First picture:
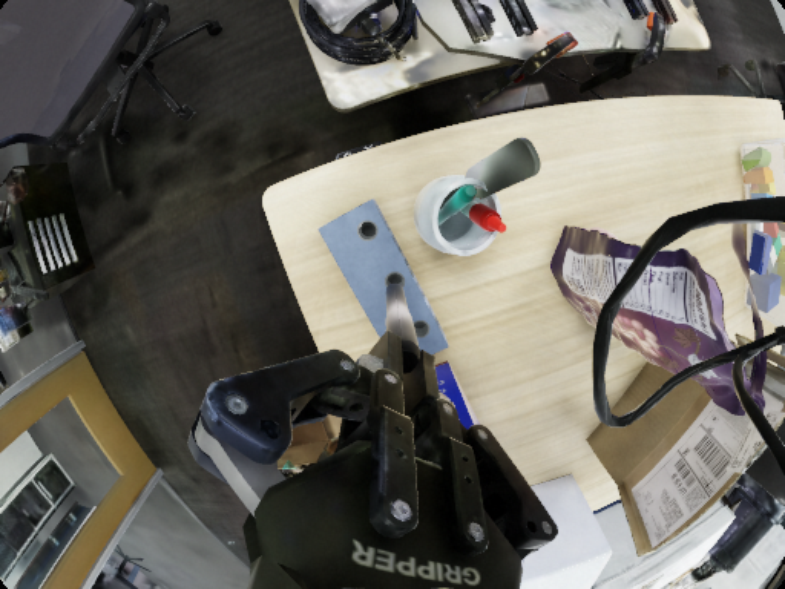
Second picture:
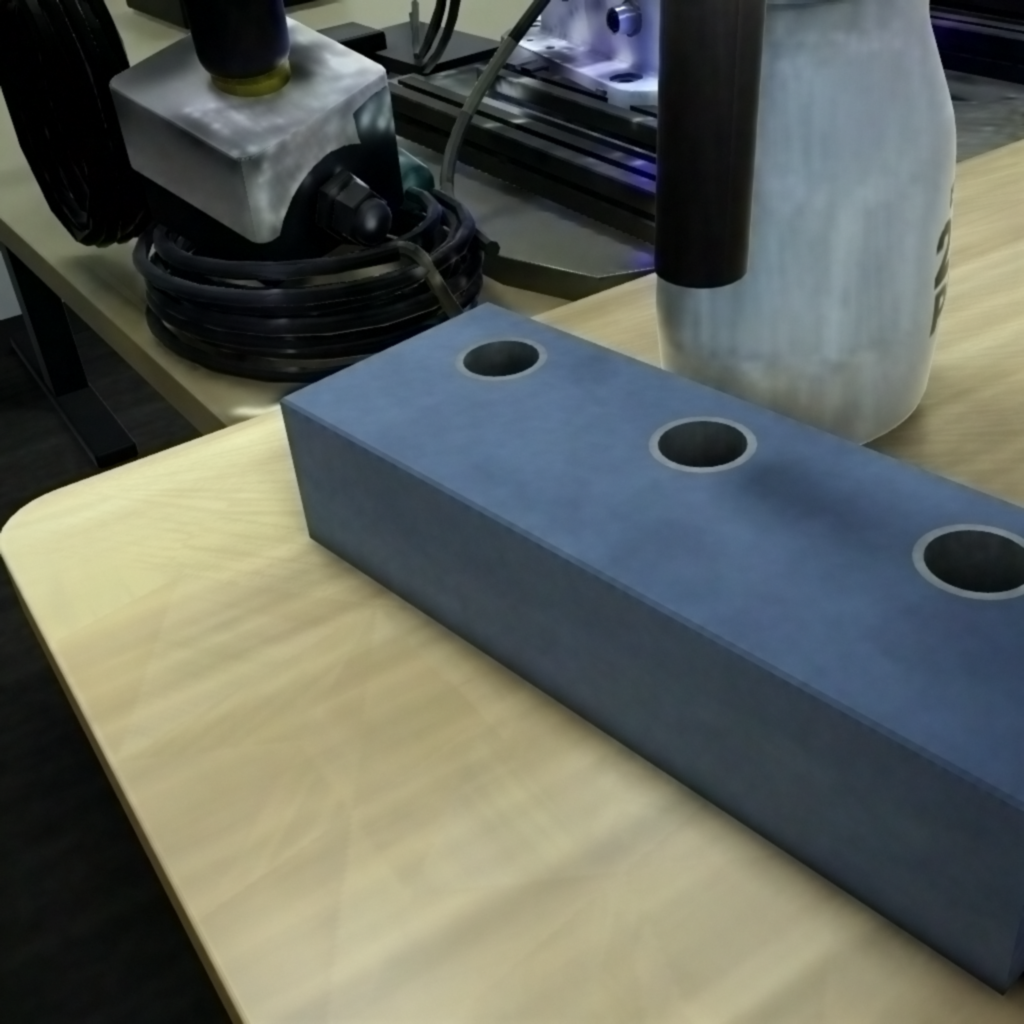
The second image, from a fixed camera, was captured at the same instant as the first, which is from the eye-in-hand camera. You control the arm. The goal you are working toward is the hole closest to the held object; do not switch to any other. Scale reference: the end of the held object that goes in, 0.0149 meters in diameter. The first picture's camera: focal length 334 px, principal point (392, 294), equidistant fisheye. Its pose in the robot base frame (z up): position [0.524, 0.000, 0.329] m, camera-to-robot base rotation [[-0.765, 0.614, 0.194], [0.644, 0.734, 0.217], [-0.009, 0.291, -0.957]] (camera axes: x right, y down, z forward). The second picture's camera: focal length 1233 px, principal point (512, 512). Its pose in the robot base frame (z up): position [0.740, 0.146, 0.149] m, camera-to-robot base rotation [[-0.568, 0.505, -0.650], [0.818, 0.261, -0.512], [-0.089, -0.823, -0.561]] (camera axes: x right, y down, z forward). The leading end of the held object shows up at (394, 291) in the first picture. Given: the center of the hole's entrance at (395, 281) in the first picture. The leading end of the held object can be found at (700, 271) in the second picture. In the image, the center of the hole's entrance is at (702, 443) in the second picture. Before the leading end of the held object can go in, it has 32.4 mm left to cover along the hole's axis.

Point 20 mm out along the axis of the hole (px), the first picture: (394, 287)
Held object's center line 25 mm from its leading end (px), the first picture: (396, 301)
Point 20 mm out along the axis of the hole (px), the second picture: (702, 340)
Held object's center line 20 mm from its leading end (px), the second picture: (706, 147)
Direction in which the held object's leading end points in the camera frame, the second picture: [0.04, 0.83, 0.56]
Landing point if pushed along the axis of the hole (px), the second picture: (701, 443)
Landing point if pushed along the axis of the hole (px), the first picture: (394, 281)

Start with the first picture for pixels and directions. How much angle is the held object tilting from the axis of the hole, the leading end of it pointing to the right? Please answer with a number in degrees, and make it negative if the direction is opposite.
-3

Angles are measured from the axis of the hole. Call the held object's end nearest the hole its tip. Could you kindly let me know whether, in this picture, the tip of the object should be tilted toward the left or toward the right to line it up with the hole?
The tip should be tilted toward the right.

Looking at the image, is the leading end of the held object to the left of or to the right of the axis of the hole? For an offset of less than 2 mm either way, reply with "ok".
ok

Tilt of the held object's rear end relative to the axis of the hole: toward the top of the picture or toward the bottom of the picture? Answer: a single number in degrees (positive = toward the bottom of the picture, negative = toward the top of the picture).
0

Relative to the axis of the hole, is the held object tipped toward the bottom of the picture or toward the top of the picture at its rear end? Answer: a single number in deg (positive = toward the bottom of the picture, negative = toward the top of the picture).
0
